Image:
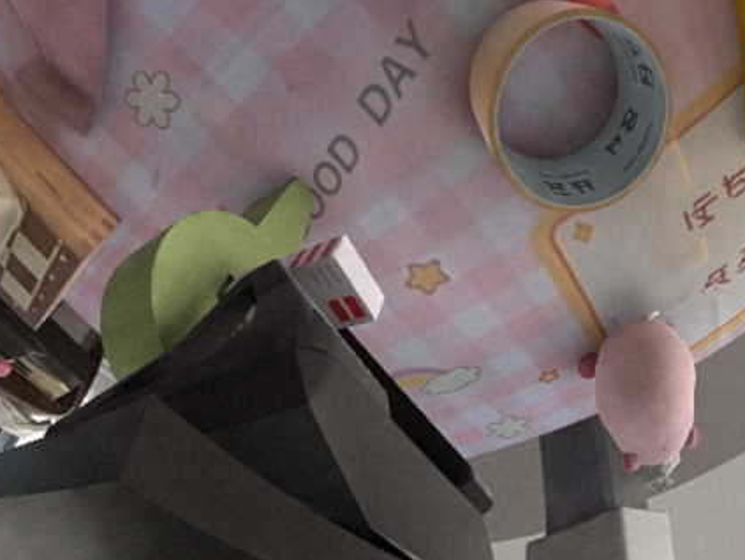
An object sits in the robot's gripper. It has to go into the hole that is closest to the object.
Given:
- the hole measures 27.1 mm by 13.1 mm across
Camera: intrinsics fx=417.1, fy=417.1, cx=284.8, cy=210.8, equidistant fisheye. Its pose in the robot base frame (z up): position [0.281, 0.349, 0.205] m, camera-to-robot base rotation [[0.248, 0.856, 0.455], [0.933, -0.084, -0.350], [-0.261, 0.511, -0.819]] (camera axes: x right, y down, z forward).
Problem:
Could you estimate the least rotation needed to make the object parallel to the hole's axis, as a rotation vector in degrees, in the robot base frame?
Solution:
[-7, -3, 2]
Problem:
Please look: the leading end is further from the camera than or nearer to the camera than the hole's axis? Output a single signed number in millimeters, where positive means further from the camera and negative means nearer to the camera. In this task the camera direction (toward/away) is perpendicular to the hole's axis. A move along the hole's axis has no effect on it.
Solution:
-0.4
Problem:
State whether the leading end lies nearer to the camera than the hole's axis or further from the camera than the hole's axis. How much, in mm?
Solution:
0.4 mm nearer
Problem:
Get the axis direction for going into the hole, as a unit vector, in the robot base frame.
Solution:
[0.41, -0.91, 0.00]
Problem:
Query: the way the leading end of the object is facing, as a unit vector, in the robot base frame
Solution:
[0.38, -0.92, -0.13]
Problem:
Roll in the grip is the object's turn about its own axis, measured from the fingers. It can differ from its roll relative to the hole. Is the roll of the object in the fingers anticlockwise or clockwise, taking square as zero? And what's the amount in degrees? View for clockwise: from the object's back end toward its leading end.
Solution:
6° clockwise
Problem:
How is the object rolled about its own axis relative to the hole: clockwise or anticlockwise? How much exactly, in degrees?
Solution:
6° clockwise
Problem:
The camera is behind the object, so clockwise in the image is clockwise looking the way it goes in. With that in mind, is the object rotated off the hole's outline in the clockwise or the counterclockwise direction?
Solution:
It's rotated off in the clockwise direction.
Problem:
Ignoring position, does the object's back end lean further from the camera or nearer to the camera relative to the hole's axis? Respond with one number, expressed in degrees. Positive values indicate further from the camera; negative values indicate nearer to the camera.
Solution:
-6
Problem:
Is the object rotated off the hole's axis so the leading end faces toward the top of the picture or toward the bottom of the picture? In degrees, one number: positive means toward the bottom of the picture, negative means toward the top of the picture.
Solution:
-5
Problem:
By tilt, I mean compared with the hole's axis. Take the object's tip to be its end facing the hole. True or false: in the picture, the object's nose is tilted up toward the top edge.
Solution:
True
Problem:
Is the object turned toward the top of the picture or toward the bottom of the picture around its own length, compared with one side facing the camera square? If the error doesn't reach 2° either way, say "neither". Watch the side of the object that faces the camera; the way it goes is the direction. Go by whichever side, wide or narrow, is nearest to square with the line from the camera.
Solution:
Down
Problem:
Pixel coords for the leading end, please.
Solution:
(252, 308)
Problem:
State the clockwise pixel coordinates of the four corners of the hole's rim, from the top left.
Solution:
(229, 272), (275, 322), (265, 347), (215, 296)
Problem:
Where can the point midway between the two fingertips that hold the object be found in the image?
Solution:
(290, 298)
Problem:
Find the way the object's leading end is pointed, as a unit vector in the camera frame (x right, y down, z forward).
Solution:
[-0.73, 0.33, 0.60]
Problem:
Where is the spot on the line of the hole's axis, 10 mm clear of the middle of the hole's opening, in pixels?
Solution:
(267, 302)
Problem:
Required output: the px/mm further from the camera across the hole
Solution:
1.8
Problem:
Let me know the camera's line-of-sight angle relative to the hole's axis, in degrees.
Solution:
49
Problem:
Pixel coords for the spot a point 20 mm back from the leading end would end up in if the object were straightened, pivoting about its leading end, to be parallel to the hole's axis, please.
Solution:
(295, 290)
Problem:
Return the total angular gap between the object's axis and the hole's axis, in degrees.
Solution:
8
